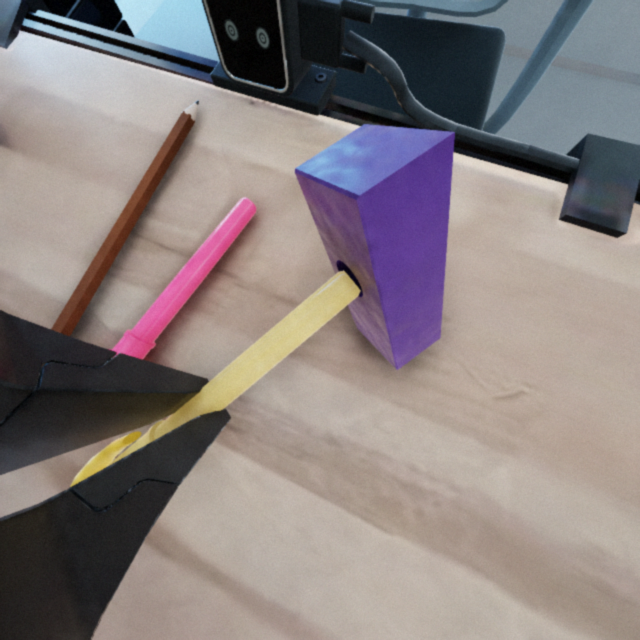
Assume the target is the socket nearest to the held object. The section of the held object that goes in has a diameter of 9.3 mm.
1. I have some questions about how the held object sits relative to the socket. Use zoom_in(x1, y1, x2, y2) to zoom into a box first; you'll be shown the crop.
zoom_in(240, 190, 400, 350)
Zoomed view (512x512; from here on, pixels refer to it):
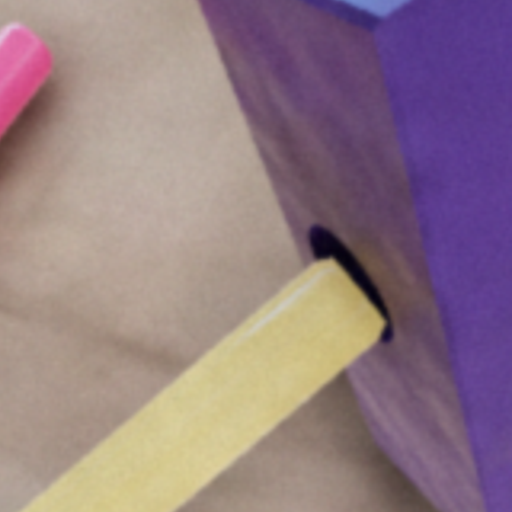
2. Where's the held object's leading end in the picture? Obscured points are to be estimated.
(359, 290)
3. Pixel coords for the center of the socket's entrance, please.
(349, 284)
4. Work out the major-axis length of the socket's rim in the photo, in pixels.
141 px
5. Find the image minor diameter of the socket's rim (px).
38 px
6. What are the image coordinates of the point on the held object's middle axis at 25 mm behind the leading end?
(156, 461)
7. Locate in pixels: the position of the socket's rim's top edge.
(310, 226)
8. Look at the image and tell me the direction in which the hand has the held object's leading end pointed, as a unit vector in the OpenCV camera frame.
[0.76, -0.63, -0.17]
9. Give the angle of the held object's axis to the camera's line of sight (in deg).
88 degrees
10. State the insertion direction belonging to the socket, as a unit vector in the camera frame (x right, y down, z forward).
[0.81, -0.57, 0.08]
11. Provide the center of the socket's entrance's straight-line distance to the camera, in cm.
7.9 cm
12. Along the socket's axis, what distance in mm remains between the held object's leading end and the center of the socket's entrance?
1.4 mm
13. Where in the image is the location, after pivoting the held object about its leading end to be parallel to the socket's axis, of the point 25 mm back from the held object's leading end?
(131, 449)
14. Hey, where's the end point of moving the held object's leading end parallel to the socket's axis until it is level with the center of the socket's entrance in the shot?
(371, 281)
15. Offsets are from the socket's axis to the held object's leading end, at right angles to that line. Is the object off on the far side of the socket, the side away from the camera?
No
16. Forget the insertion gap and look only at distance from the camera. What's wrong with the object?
Too close to the camera.
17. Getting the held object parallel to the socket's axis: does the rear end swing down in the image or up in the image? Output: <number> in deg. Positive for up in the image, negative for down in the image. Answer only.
+5
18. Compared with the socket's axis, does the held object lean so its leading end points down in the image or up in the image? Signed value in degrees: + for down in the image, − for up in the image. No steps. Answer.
-5
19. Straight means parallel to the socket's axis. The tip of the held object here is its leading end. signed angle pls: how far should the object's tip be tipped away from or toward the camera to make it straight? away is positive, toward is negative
+14°
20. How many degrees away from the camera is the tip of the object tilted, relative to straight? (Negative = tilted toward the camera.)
-14°
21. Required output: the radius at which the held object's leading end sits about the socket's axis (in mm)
6.6 mm
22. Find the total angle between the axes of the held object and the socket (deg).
15 degrees
